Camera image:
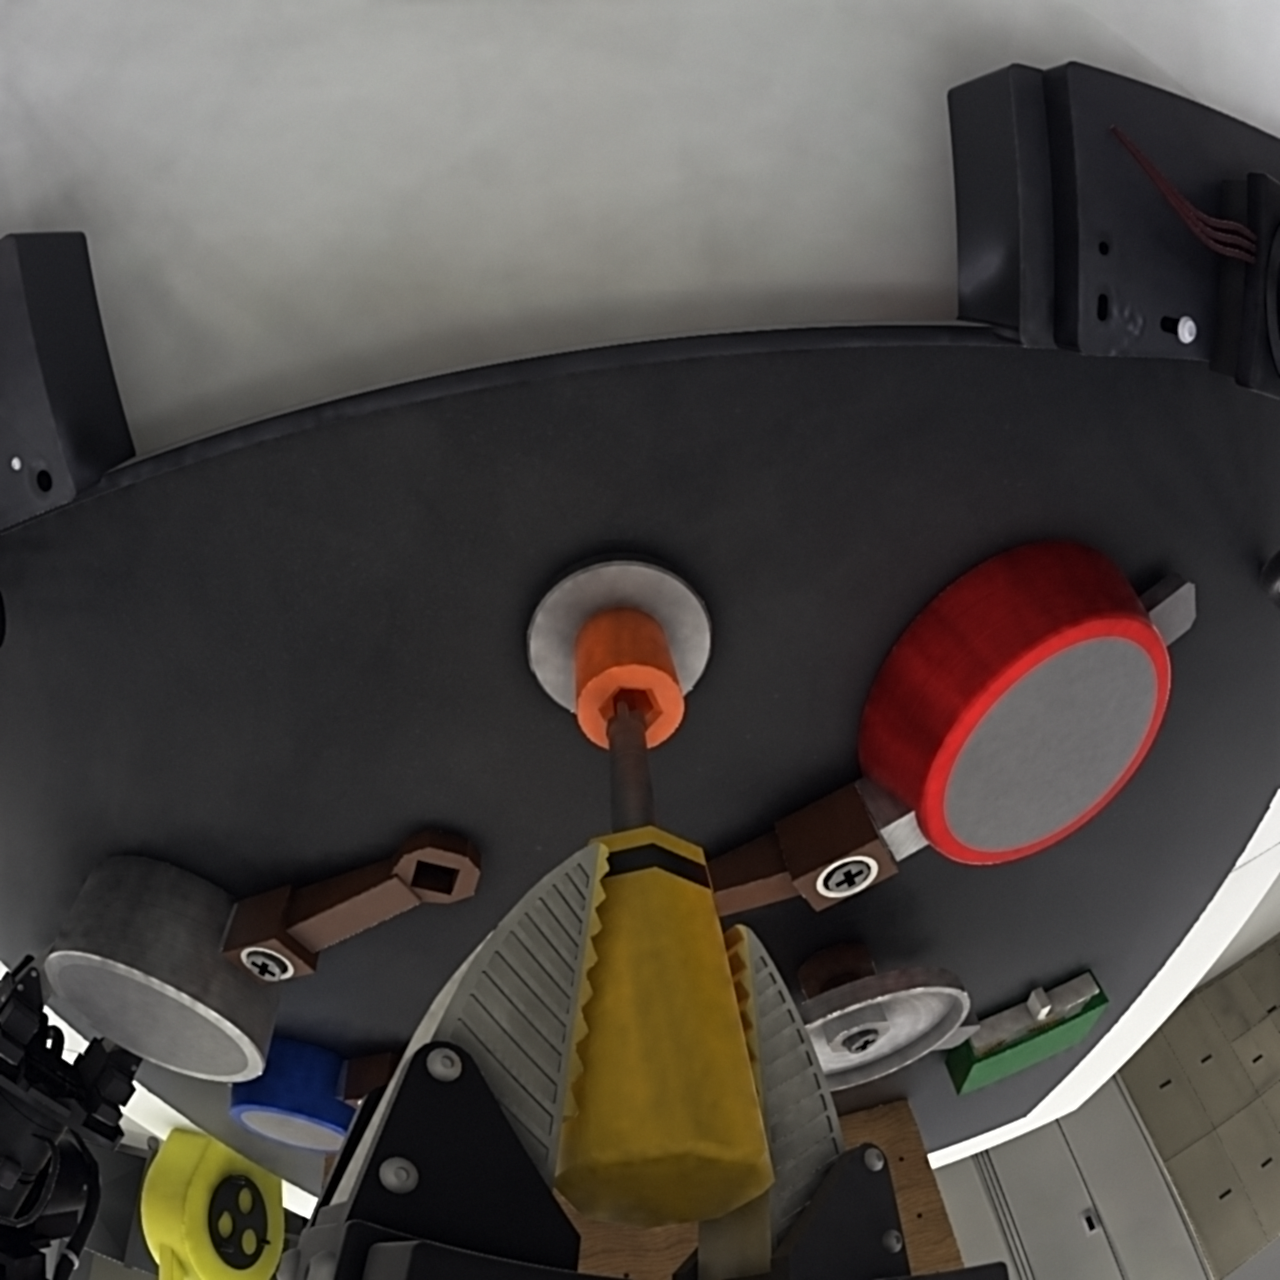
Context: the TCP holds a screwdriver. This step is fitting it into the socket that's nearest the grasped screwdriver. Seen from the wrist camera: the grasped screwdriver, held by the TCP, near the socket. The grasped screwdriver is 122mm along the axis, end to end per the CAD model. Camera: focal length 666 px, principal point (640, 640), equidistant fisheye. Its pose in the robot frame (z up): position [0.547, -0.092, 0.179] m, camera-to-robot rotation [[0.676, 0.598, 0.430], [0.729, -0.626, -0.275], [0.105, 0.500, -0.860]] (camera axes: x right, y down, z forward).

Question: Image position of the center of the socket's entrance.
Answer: (630, 710)
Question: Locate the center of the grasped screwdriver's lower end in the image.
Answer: (625, 715)
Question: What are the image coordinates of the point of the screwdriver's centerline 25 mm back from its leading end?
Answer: (629, 765)
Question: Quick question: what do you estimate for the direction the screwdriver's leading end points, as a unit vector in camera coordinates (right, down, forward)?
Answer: [-0.05, -0.34, 0.94]
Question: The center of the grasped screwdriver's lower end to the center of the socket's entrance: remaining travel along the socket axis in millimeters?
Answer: 2 mm
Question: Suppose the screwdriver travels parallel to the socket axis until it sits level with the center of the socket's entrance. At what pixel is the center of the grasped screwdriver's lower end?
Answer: (624, 711)
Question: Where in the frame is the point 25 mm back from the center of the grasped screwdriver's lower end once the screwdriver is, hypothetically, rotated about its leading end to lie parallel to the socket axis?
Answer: (635, 781)
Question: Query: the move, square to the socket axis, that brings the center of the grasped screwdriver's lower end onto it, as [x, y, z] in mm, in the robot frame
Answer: [1.0, 1.1, 0.0]
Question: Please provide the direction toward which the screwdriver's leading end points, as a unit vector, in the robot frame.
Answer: [0.16, -0.08, -0.98]
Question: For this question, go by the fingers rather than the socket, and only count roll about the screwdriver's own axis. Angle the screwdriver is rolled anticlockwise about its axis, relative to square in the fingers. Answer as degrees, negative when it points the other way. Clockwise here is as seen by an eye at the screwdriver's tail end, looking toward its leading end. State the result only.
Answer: +1.4
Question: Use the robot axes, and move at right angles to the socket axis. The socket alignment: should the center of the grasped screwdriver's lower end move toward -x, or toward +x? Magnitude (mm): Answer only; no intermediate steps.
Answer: 1 mm +x
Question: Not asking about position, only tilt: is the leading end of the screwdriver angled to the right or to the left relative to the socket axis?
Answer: right
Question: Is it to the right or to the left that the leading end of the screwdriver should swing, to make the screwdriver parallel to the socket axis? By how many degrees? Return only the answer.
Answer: 1.7° left
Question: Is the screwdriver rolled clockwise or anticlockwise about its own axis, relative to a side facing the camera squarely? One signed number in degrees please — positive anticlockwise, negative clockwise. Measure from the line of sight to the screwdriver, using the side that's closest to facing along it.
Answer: -34.5
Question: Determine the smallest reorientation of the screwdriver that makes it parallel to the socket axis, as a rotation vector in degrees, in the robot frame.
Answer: [5, 9, 0]
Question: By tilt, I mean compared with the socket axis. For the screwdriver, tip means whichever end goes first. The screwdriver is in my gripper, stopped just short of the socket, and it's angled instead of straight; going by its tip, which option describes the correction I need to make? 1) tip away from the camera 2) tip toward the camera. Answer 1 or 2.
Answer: 2
